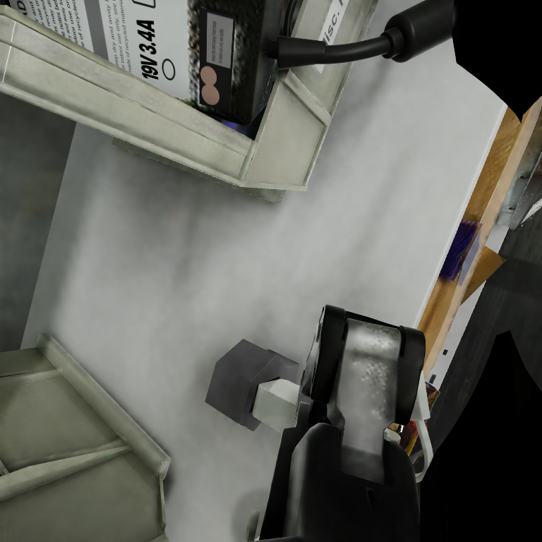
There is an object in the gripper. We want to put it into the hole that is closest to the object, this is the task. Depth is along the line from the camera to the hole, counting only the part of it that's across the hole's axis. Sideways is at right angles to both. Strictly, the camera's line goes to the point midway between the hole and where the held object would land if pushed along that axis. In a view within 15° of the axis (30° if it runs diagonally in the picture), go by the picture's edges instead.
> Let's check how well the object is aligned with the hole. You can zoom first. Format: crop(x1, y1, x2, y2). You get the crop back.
crop(200, 340, 300, 440)
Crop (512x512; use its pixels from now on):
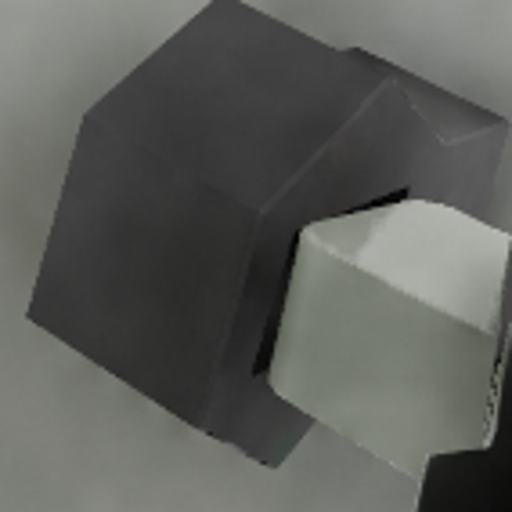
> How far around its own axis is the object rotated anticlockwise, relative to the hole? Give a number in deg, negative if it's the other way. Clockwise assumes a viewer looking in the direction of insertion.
-0.3
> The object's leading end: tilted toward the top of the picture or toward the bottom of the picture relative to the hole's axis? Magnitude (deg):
down, 0.9°
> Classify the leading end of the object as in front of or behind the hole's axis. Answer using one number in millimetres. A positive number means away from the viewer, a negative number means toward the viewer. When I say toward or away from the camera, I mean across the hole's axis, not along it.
-13
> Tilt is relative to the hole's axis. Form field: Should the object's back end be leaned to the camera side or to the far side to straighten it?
The back end should be leaned 9.3° to the far side.
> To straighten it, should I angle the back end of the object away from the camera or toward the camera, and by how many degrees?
Away from the camera, 9.3 degrees
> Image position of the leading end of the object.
(341, 282)
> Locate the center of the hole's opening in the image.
(334, 276)
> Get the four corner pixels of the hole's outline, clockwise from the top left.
(293, 231), (410, 185), (371, 317), (249, 378)
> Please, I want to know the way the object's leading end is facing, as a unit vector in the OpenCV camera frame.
[-0.76, -0.19, 0.62]
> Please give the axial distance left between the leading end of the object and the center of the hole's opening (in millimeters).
7 mm
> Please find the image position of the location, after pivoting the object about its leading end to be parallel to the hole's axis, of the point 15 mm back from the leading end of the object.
(460, 349)
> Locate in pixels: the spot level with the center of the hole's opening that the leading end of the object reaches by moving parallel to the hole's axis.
(291, 253)
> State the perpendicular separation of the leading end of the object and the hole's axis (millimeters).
13 mm
